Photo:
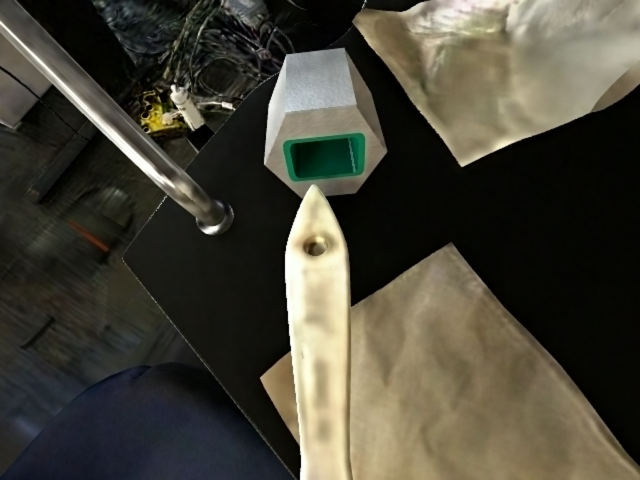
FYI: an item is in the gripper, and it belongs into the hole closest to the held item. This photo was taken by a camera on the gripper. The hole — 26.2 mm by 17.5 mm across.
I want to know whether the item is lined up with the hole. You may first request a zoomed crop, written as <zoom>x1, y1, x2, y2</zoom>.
<zoom>160, 80, 480, 400</zoom>
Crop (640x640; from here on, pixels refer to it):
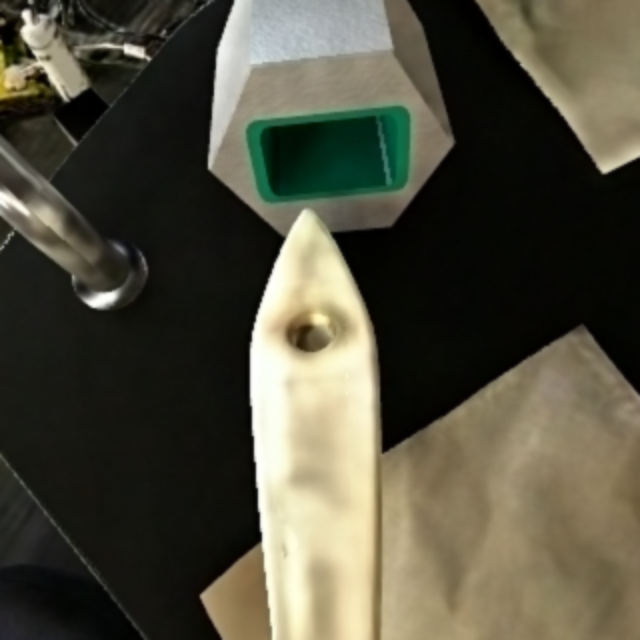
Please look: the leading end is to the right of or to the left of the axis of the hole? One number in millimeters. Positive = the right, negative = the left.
-5
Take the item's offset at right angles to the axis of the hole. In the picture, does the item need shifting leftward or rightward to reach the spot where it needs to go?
It needs shifting rightward.
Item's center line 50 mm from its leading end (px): [322, 463]
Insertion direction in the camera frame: [-0.05, -0.81, 0.59]
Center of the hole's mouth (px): [330, 158]
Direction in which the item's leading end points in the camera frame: [-0.05, -0.82, 0.57]
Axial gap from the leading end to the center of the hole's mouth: 9 mm
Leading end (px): [310, 227]
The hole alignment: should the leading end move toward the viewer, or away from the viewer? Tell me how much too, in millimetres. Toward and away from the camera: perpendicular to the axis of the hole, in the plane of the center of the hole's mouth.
Toward, 9 mm
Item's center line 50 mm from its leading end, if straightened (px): [323, 460]
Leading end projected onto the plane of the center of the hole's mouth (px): [308, 195]
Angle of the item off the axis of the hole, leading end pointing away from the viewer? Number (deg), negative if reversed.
-1
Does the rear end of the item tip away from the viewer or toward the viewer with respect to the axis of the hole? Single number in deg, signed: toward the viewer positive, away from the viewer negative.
-1
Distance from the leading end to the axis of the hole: 11 mm
